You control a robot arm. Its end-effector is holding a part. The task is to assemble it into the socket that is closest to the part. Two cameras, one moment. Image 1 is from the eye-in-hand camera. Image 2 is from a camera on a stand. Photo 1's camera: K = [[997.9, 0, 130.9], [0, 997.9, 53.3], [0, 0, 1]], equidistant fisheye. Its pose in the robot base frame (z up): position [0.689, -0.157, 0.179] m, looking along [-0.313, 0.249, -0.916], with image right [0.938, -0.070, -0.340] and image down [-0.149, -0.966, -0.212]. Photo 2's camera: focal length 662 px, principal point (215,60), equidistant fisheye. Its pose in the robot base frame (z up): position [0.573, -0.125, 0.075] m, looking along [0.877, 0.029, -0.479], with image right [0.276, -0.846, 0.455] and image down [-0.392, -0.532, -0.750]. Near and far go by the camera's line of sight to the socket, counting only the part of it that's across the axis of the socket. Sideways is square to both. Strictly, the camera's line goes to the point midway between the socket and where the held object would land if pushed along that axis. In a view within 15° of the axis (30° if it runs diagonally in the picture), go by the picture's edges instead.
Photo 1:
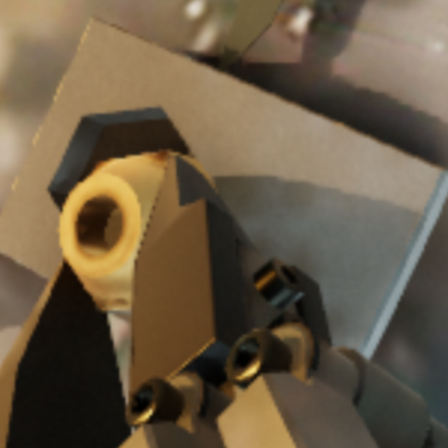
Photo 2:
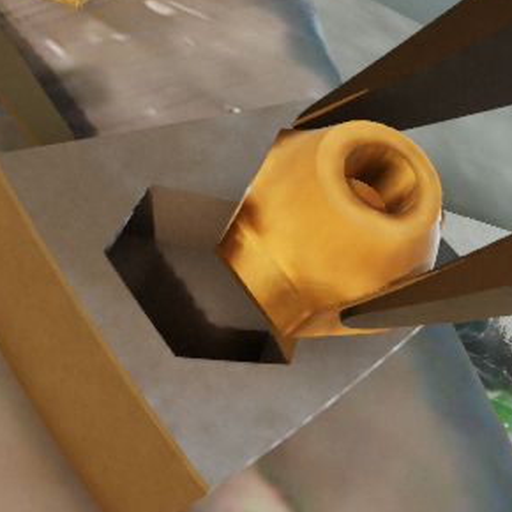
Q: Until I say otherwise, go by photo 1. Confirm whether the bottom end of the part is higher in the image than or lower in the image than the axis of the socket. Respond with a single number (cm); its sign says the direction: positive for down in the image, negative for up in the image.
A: 0.78
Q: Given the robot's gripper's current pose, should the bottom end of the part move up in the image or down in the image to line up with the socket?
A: Up
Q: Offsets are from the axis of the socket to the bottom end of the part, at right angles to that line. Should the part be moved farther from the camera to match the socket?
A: Yes
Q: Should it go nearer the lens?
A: No
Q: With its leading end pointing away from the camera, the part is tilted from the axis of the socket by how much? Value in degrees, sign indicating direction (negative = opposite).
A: -18
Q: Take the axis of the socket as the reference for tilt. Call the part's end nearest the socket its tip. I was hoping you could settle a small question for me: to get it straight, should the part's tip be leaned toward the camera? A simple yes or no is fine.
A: No
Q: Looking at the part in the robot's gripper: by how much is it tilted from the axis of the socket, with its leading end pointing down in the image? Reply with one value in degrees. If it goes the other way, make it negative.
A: 1
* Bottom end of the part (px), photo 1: (169,239)
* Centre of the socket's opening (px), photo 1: (125,183)
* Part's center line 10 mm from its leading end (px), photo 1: (132,232)
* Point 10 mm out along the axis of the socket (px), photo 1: (104,177)
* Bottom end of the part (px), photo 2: (318,251)
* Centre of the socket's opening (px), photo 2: (216,271)
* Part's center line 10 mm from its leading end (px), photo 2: (350,214)
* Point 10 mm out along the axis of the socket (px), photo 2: (257,221)
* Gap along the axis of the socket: 0.42 cm
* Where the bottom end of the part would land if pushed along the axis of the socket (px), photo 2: (300,269)
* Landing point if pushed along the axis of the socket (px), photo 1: (176,240)
